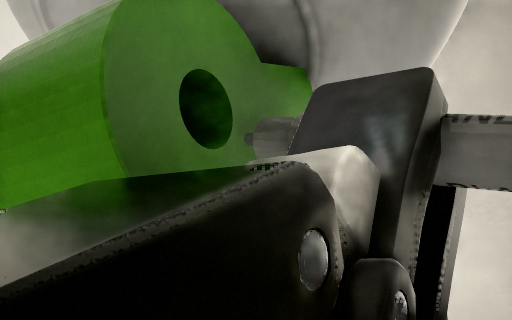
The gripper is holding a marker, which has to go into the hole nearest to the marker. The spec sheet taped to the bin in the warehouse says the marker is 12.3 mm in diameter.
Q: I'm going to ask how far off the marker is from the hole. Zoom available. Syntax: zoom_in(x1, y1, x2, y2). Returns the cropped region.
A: zoom_in(110, 10, 390, 290)
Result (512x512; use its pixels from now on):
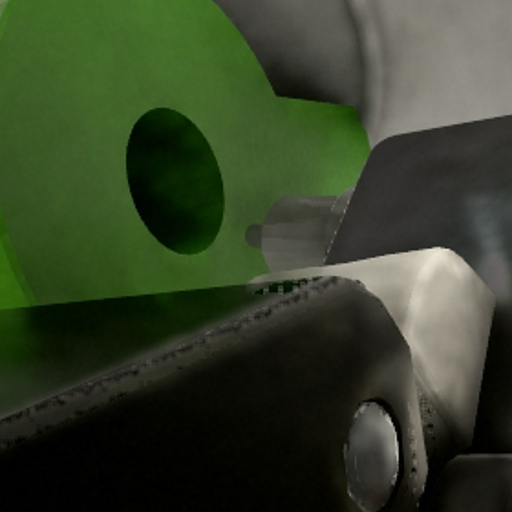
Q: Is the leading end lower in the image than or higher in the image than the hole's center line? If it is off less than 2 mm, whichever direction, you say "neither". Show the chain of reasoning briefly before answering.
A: Leading end at (247, 235), hole at (178, 181)
Gap along the axis ≈ 3.3 mm
Pushed straight in, it lands at (225, 240)
Its miss has a component of 69.4 px down in the image
Scale that way ≈ 8.57 px/mm
Offset = 69.4 / 8.57 = 8.1 mm
Final answer: lower
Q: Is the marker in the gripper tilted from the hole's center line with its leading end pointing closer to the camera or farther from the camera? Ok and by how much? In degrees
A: farther, 11°
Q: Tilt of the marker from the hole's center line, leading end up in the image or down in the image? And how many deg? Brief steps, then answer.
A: Leading end at (247, 235)
10 mm back along its center line: (312, 238)
If it were straight, that would be at (319, 218)
The difference has a component of 17.6 px down in the image
At about 8.93 px/mm, that's 17.6 / 8.93 = 2.0 mm
Its rear end leans asin(2.0 / 10) = 12° that way, so its leading end points up in the image
Final answer: up, 12°
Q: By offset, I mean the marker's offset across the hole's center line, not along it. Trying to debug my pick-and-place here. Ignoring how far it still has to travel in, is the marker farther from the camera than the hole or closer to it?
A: Farther
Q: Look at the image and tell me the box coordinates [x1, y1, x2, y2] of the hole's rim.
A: [126, 107, 224, 254]
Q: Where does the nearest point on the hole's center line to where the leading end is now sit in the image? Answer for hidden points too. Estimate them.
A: (200, 174)
